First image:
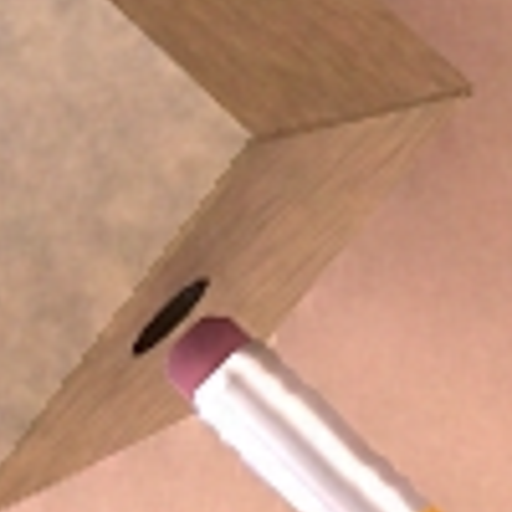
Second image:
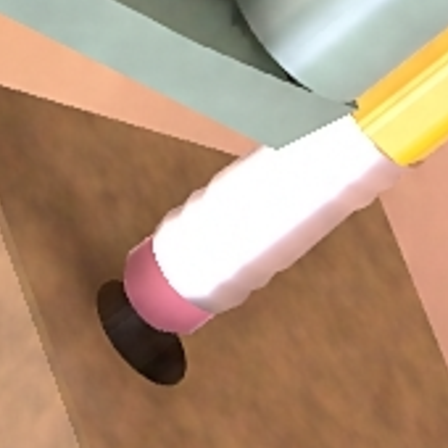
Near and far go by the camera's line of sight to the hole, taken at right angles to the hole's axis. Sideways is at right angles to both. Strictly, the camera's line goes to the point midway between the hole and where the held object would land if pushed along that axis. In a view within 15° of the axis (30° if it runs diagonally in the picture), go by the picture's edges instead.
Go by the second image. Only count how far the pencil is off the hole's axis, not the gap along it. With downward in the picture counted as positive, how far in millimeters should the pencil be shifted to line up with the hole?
+1.4 mm

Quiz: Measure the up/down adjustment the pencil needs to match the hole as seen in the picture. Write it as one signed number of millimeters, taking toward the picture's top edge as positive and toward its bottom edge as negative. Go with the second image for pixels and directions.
-1.4 mm

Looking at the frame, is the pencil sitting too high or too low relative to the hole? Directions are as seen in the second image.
Too high

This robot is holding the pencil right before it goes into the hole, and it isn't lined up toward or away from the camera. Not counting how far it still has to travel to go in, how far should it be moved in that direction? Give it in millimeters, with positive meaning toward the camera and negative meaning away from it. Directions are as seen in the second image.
-1.0 mm
